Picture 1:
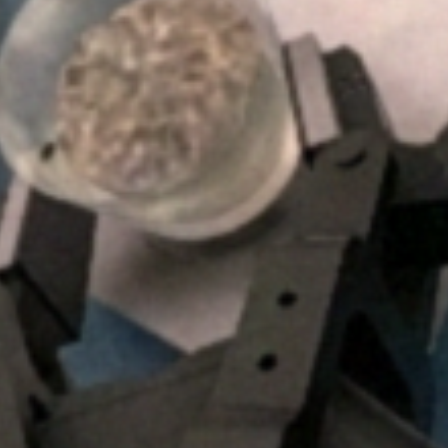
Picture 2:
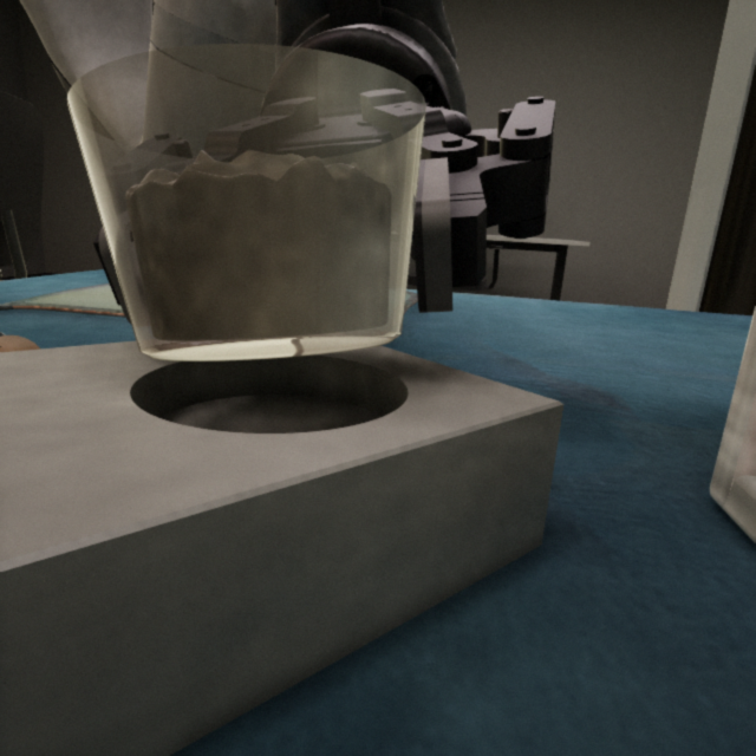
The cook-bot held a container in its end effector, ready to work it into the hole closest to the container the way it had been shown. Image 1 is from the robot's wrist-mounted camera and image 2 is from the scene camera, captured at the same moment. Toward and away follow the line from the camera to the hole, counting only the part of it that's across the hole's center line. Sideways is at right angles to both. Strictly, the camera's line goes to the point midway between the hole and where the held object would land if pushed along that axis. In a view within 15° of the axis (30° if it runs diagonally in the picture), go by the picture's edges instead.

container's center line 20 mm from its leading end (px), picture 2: [267, 237]
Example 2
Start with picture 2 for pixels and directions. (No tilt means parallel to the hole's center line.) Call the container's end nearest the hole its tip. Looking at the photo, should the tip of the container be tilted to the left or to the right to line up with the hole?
To the left.
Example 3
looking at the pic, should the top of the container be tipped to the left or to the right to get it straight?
right
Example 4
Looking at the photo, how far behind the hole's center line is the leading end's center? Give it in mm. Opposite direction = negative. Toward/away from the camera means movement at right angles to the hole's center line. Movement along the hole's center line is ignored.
0
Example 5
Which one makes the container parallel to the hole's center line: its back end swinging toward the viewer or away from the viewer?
toward
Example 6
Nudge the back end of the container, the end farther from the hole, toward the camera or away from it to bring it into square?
Toward the camera
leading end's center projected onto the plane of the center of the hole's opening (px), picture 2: [276, 383]
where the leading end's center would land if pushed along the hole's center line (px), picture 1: [221, 151]
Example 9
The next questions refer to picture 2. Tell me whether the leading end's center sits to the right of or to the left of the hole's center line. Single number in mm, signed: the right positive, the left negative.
0
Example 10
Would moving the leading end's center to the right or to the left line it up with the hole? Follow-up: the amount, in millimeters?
0 mm
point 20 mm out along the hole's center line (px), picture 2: [276, 278]
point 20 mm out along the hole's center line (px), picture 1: [173, 109]
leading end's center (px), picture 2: [276, 346]
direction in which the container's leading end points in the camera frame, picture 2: [0.05, 0.99, 0.15]
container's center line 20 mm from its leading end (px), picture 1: [166, 98]
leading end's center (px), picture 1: [204, 137]
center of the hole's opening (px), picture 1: [221, 150]
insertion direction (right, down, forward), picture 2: [-0.06, 0.96, 0.27]
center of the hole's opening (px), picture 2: [275, 383]
